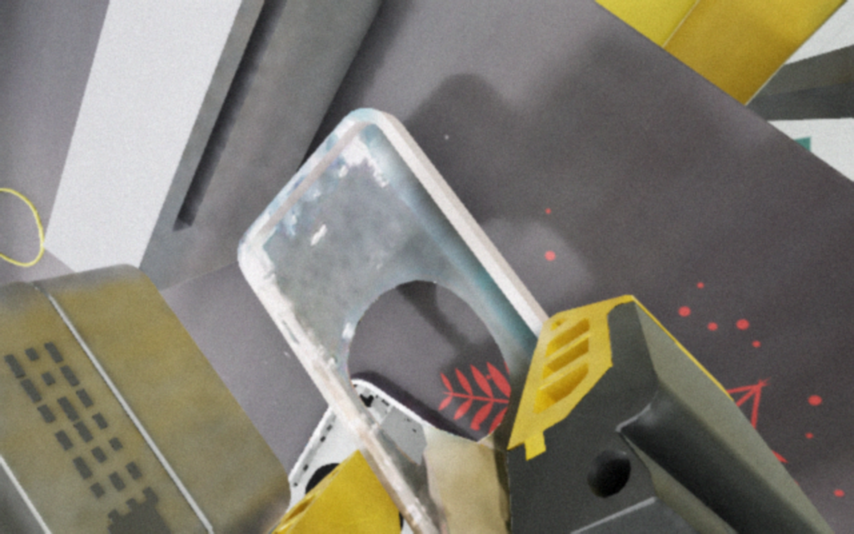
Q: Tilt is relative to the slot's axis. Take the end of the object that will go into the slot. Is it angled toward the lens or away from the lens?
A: Away from the lens

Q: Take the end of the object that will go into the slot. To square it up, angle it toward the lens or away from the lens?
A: Toward the lens

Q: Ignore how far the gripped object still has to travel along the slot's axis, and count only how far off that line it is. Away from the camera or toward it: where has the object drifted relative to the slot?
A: Away from it

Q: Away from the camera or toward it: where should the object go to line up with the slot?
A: Toward it

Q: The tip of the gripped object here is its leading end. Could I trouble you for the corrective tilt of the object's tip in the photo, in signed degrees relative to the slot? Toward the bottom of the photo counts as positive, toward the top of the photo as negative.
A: +17°

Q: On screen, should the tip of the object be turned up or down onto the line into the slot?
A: down

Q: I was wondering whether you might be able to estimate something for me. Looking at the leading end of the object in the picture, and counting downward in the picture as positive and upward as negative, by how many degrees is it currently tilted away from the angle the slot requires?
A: -17°
